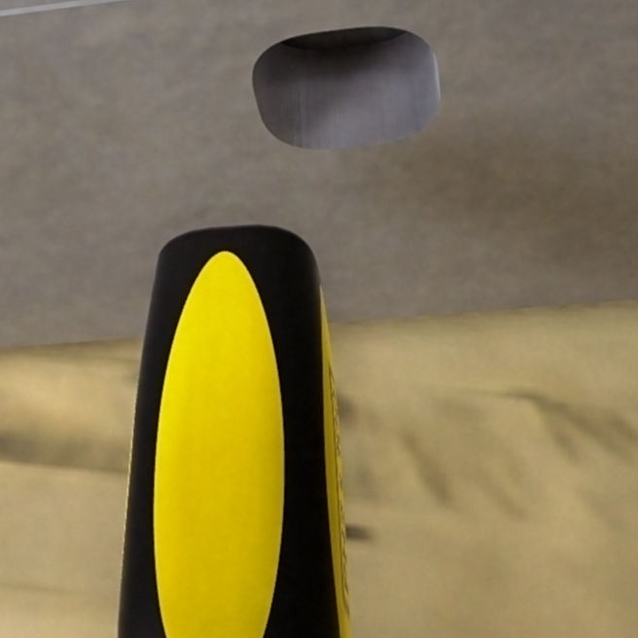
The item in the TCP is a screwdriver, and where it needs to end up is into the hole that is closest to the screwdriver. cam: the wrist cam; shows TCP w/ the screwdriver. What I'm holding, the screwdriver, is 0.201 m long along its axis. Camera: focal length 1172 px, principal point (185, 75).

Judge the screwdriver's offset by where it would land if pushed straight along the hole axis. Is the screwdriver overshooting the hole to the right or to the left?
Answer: left
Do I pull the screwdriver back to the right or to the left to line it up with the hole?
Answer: right
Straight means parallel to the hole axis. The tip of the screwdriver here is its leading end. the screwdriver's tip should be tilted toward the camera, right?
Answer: no
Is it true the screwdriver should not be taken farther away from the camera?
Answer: Yes
